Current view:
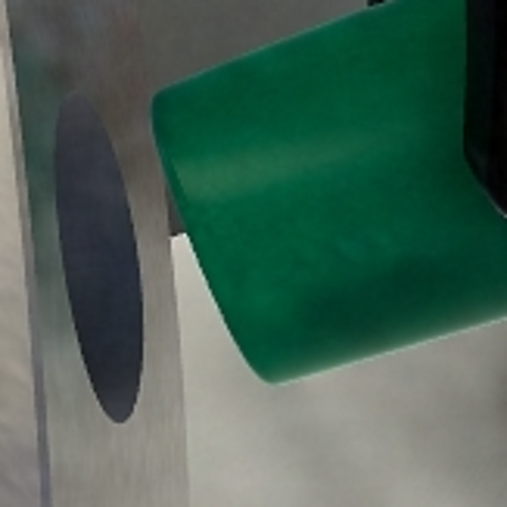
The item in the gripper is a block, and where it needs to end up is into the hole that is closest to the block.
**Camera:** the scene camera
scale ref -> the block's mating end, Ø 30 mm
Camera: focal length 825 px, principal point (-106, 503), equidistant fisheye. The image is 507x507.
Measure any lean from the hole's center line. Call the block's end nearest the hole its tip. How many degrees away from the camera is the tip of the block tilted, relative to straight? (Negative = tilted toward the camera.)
4°
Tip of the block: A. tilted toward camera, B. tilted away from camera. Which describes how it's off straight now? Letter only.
B
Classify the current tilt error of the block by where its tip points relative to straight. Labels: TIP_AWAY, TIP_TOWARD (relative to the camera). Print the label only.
TIP_AWAY
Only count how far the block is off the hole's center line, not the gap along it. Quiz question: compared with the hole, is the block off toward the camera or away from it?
Away from it
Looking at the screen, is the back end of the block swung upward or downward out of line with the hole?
upward
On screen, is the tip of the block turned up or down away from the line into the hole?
down
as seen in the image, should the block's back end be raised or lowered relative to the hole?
it should be lowered.
